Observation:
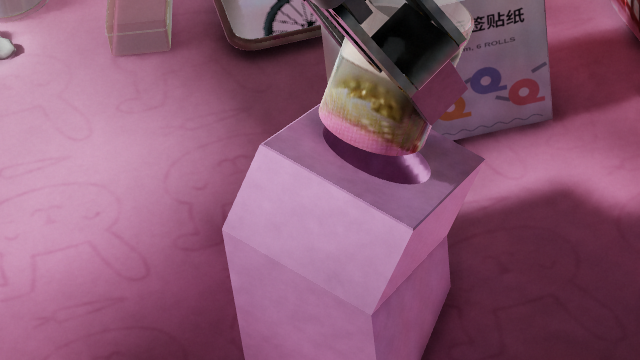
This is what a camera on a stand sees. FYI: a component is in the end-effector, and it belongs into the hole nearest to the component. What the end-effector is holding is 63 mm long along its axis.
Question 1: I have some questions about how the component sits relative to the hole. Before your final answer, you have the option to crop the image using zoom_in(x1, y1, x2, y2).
zoom_in(280, 40, 480, 240)
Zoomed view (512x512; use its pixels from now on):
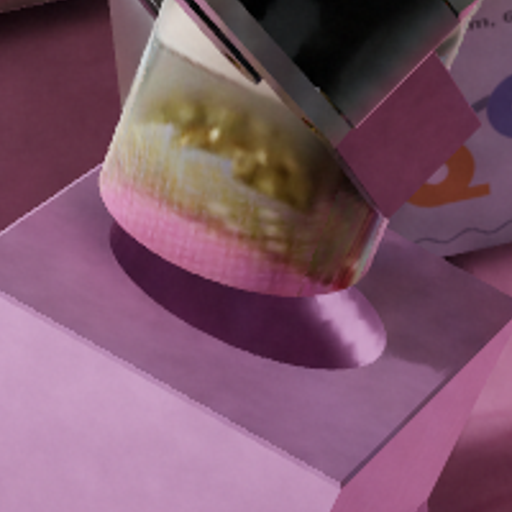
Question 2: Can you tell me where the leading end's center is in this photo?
[234, 221]
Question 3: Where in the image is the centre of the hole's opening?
[248, 285]
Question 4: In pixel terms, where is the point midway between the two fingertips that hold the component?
[318, 75]
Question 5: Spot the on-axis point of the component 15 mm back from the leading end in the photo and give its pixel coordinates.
[262, 149]
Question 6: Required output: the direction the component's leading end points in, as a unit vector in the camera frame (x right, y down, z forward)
[-0.31, 0.83, 0.46]
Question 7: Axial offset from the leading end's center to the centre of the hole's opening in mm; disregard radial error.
7.5 mm
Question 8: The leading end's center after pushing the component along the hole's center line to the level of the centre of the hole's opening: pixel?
[217, 256]
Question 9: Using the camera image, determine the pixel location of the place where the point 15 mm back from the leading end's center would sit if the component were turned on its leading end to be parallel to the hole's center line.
[268, 149]
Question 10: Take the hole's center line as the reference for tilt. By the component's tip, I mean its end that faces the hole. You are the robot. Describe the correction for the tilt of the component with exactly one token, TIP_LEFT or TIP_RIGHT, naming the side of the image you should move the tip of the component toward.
TIP_LEFT
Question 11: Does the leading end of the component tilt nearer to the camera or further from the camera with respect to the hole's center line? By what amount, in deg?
4 degrees further
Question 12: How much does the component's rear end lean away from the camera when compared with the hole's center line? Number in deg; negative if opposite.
-4
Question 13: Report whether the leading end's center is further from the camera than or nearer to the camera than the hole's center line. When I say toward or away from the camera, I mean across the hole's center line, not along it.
further
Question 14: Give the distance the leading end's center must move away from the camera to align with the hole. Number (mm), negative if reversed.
-6.5
